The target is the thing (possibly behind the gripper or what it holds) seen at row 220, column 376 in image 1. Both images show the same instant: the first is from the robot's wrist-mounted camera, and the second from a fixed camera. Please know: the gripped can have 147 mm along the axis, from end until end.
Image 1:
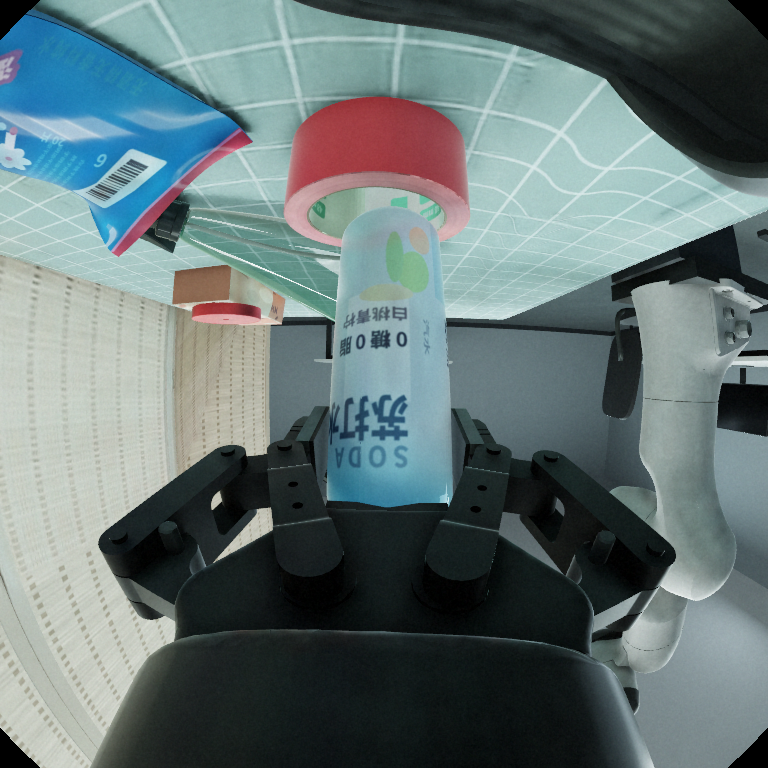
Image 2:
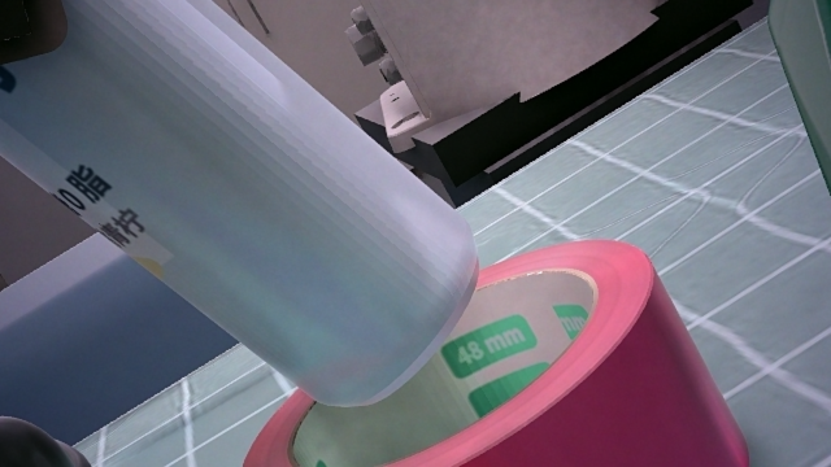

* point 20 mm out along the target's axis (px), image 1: (375, 253)
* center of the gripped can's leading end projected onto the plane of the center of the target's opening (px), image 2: (431, 357)

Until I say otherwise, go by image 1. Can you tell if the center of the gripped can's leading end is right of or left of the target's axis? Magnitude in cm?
0.77 cm right

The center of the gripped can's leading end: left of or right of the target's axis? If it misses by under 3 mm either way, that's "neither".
right
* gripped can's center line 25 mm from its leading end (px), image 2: (329, 259)
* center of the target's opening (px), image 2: (439, 365)
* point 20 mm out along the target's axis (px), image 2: (394, 289)
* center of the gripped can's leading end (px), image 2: (414, 328)
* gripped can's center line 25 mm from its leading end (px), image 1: (390, 269)

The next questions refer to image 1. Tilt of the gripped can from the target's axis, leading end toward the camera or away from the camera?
away
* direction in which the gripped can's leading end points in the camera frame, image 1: [0.01, -0.96, 0.29]
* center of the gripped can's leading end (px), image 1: (390, 232)
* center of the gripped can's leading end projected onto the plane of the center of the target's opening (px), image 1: (390, 220)

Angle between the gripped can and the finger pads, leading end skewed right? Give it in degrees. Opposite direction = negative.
-1

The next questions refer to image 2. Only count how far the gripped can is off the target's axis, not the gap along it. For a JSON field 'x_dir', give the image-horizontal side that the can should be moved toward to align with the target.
right

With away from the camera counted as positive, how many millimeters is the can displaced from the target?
7.7 mm

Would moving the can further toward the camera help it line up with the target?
Yes
